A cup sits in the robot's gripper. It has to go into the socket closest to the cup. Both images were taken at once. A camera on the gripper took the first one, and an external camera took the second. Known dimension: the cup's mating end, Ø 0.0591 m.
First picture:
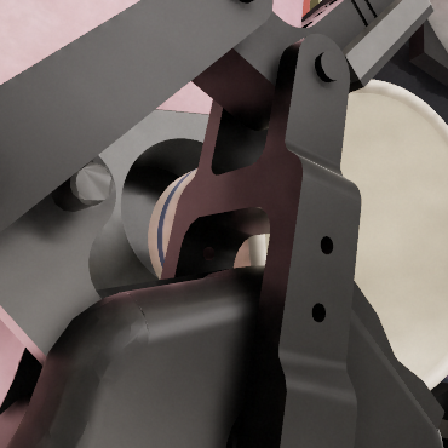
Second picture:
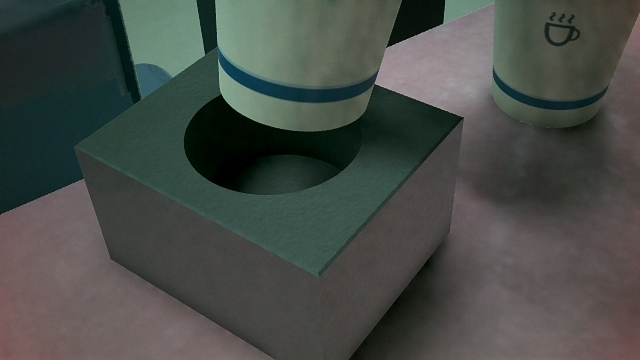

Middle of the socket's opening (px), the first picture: [194, 211]
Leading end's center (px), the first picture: [212, 237]
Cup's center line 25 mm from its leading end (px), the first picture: [248, 237]
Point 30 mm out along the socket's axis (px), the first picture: [237, 191]
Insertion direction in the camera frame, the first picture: [-0.52, 0.30, 0.80]
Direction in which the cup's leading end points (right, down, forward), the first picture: [-0.47, 0.12, 0.87]
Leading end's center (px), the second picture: [294, 90]
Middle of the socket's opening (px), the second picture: [273, 132]
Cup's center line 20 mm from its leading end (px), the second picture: [301, 38]
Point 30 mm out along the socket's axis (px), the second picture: [267, 59]
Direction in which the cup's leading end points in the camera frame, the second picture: [-0.14, 0.80, 0.59]
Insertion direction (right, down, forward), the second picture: [0.03, 0.73, 0.68]
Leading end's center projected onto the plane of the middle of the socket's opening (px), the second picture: [295, 114]
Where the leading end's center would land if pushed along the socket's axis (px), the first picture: [198, 242]
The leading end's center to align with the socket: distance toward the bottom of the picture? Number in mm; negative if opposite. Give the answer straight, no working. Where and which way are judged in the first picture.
-11.8
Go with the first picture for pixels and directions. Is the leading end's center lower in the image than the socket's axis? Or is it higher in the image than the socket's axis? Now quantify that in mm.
Lower, 11.8 mm
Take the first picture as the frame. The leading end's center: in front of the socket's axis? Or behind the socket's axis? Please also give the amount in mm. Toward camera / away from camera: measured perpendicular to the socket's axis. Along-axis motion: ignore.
In front, 4.0 mm
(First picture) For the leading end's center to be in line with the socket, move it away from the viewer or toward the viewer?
Away
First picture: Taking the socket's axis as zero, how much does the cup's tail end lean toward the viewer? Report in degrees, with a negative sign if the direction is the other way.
7
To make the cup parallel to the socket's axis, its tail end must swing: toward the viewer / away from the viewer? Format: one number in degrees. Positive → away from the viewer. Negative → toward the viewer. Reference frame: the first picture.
7
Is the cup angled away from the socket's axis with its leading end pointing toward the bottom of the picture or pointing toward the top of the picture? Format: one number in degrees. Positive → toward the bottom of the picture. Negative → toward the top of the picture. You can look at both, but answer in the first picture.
-9
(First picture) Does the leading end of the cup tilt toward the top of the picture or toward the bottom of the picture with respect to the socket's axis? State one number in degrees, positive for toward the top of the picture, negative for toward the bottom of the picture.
9
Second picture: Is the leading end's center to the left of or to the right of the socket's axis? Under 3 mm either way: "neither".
Right
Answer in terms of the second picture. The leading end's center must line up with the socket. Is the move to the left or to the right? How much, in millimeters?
Left, 8.3 mm
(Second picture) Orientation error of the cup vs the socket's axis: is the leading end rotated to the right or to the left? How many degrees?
Left, 10°
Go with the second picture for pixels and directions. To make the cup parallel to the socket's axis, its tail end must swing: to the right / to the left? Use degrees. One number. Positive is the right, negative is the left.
-10
